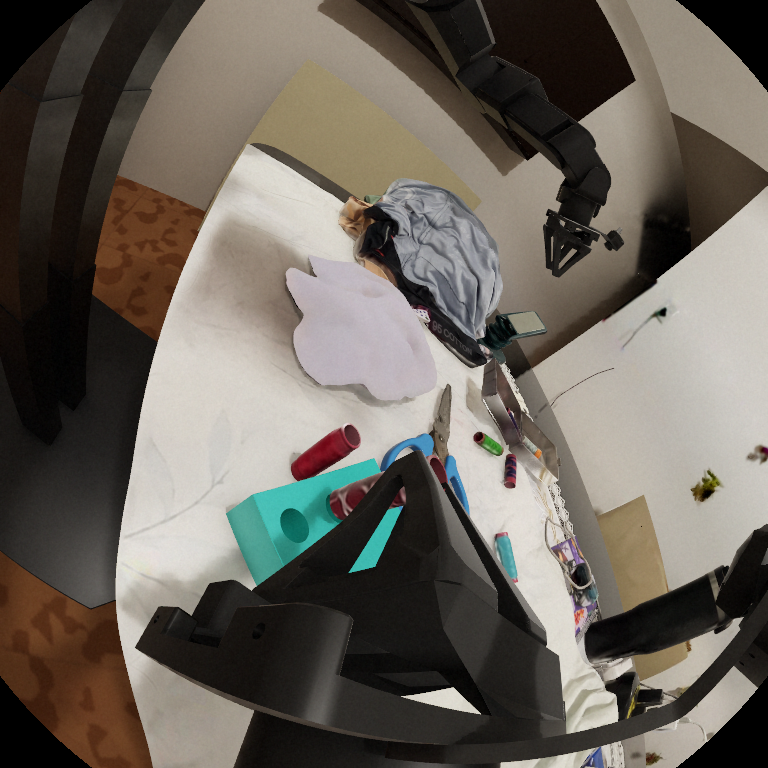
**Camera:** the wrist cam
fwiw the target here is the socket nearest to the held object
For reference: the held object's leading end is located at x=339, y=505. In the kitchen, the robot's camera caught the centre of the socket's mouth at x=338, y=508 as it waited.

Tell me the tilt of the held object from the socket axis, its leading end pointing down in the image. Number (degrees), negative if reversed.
-6
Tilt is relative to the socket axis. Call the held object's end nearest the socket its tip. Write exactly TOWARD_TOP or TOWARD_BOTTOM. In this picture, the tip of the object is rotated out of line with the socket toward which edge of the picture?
TOWARD_TOP
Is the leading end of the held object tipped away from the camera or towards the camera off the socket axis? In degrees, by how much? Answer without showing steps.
towards, 3°
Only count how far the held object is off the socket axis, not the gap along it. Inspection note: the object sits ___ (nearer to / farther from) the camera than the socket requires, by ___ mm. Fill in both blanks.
Nearer to, 7 mm
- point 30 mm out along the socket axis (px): x=375, y=490
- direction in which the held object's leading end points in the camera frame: [-0.74, 0.43, 0.52]
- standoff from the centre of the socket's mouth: 10 mm
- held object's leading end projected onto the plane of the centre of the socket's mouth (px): x=327, y=510
